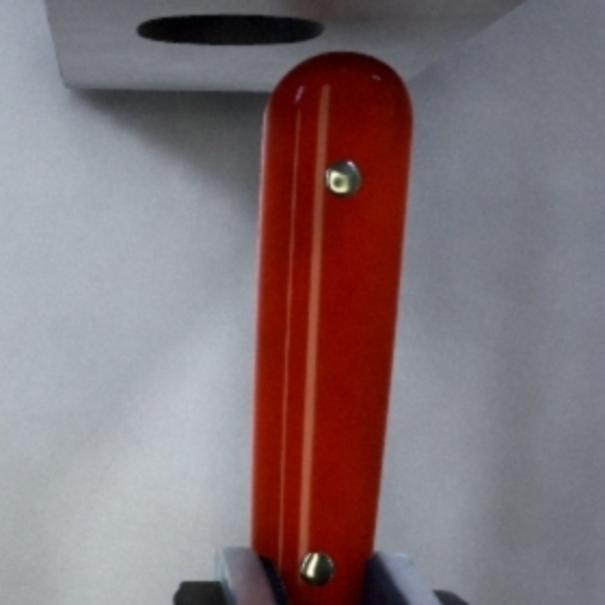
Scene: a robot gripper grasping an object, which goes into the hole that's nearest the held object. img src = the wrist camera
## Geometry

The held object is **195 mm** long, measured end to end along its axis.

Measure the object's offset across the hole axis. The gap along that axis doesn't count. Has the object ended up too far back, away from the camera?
No

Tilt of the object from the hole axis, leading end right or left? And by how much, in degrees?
right, 1°

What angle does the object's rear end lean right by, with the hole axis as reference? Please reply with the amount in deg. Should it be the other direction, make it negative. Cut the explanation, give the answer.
-1
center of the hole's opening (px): [229, 30]
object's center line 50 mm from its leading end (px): [317, 433]
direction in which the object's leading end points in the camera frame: [0.04, -0.99, -0.12]
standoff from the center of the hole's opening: 3.4 mm
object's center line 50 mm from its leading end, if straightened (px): [322, 434]
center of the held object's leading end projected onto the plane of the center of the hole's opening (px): [343, 25]
